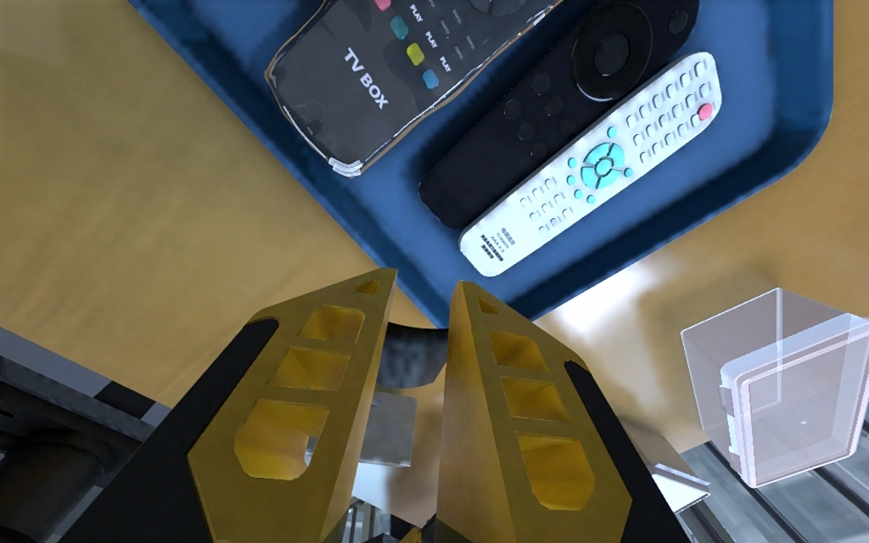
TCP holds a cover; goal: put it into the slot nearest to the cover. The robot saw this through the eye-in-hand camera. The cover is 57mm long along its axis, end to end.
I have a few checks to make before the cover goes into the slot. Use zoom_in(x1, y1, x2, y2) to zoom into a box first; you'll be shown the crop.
zoom_in(280, 320, 500, 540)
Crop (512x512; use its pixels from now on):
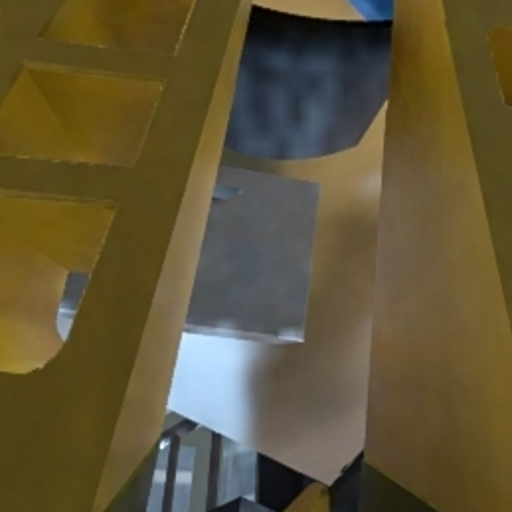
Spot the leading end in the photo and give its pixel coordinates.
(268, 143)
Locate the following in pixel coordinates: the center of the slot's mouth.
(185, 190)
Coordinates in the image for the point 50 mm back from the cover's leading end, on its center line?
(299, 39)
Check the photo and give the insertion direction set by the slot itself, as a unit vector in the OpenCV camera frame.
[-0.35, 0.55, 0.76]
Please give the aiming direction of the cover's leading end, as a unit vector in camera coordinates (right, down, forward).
[-0.19, 0.60, 0.78]
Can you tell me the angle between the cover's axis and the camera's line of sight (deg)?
17°
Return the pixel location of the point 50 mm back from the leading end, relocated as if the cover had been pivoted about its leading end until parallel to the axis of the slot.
(351, 55)
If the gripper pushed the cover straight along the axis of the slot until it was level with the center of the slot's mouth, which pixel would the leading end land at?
(191, 225)
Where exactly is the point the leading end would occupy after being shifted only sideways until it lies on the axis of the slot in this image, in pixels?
(256, 91)
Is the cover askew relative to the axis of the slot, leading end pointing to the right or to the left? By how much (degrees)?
right, 9°
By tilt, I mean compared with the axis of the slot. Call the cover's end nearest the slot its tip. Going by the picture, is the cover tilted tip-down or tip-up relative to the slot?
tip-down
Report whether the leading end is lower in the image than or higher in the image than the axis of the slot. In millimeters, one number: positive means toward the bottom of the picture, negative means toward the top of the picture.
+10.1
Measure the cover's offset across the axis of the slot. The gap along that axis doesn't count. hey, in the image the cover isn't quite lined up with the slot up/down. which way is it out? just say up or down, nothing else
down
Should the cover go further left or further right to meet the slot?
left
